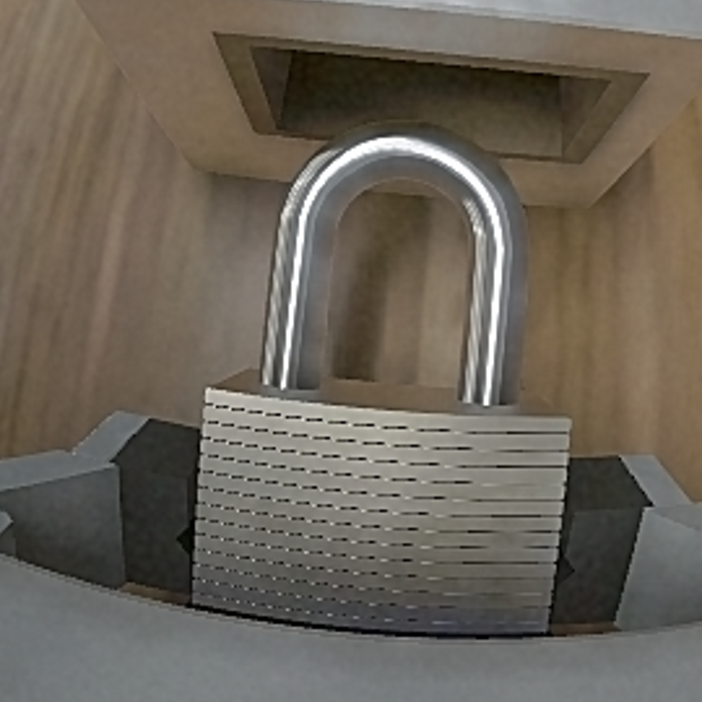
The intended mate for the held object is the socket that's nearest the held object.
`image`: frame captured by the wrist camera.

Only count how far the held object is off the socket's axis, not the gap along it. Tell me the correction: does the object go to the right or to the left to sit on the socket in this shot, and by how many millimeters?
To the right, 1.6 millimeters
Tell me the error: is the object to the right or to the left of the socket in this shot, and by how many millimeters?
To the left, 1.6 millimeters
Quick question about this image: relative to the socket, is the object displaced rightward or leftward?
It's displaced leftward.
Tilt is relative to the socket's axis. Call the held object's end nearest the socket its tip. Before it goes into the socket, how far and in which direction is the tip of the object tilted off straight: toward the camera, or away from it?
9° toward the camera
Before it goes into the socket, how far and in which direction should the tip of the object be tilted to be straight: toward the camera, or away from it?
9° away from the camera
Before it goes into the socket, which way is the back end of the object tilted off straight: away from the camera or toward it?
The back end is tilted 9° away from the camera.
